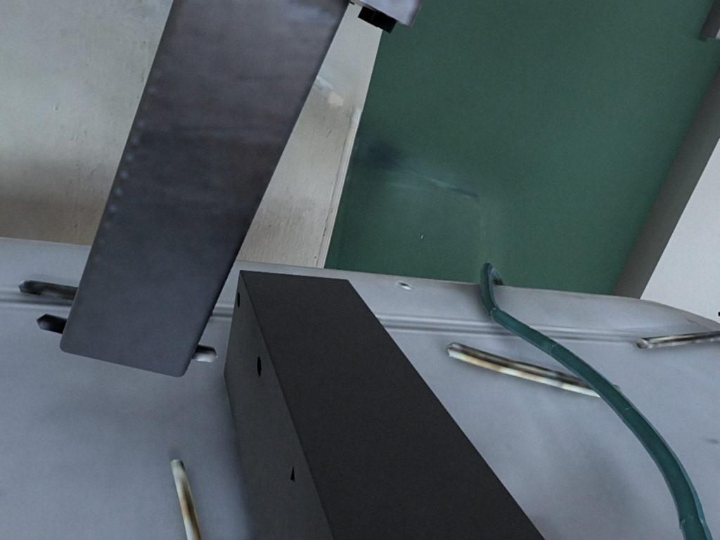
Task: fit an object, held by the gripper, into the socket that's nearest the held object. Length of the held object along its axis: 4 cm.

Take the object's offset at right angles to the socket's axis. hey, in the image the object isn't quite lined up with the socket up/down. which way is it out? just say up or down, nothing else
up
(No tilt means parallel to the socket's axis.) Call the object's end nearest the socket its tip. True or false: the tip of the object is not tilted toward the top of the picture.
True
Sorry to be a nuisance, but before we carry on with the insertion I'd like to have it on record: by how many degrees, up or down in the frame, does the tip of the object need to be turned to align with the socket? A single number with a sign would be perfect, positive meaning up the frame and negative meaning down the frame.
+8°
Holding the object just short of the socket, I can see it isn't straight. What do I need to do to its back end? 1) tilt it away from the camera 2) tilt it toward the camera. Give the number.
1
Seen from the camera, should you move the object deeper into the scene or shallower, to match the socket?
Shallower
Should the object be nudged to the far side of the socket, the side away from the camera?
No
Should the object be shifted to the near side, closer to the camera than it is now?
Yes
